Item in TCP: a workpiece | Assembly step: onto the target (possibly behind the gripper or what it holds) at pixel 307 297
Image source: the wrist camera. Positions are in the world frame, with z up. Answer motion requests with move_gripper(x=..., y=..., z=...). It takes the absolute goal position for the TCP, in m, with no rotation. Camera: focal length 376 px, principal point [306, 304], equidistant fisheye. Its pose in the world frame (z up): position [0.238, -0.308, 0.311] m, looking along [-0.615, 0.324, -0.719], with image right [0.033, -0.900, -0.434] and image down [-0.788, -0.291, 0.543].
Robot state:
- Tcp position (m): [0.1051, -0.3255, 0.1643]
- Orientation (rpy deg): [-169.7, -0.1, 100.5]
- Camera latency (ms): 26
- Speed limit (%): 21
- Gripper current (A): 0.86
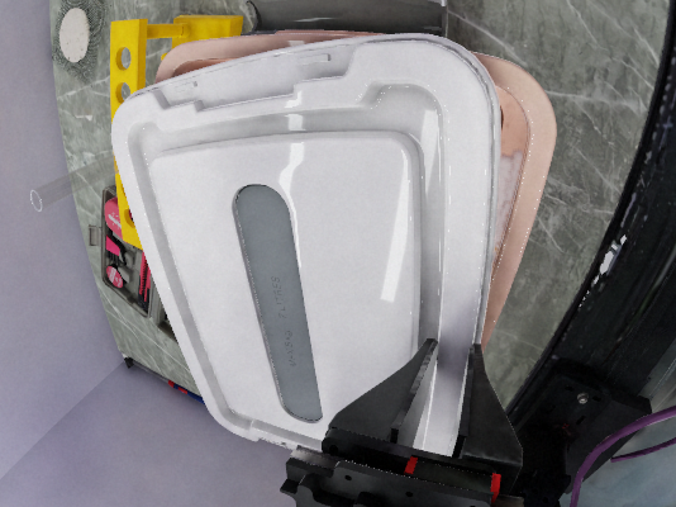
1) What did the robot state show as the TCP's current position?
[0.1051, -0.3255, 0.1643]
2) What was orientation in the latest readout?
[-169.7, -0.1, 100.5]
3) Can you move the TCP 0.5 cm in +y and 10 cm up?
move_gripper(x=0.1051, y=-0.3205, z=0.2643)
